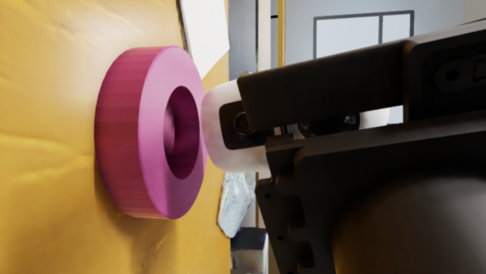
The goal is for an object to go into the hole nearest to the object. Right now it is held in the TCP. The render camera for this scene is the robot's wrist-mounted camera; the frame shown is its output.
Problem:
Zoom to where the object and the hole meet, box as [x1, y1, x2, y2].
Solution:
[110, 0, 310, 200]
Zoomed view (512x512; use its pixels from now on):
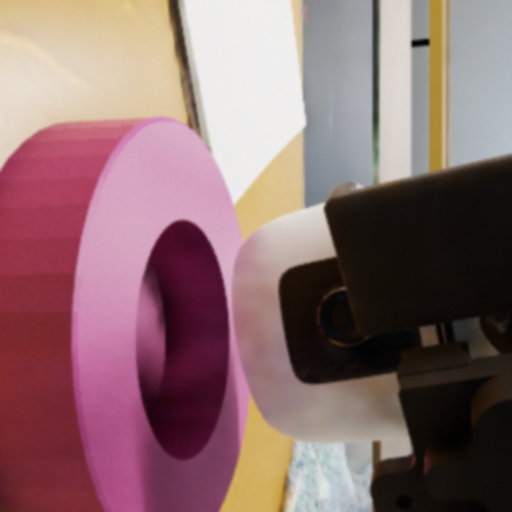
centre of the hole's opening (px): [190, 340]
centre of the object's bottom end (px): [265, 337]
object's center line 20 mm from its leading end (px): [332, 325]
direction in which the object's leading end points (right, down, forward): [-0.97, 0.17, 0.19]
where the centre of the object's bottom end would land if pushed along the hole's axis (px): [197, 337]
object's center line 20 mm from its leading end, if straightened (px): [333, 337]
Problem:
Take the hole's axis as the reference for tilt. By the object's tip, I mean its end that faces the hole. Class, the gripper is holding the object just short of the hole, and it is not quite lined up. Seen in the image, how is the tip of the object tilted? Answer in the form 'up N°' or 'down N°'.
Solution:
down 10°
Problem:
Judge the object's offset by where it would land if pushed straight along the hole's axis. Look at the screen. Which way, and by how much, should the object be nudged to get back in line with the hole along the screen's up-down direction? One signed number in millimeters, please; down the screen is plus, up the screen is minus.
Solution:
+0.9 mm
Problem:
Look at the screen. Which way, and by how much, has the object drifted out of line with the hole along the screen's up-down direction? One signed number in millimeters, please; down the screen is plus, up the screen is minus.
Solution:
-0.9 mm
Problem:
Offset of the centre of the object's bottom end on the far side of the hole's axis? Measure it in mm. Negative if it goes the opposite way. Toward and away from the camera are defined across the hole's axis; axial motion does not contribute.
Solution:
5.5
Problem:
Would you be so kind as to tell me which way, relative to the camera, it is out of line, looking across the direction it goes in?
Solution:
Away from the camera
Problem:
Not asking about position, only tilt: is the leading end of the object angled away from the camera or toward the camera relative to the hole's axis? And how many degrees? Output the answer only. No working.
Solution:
away, 1°
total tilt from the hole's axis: 10°
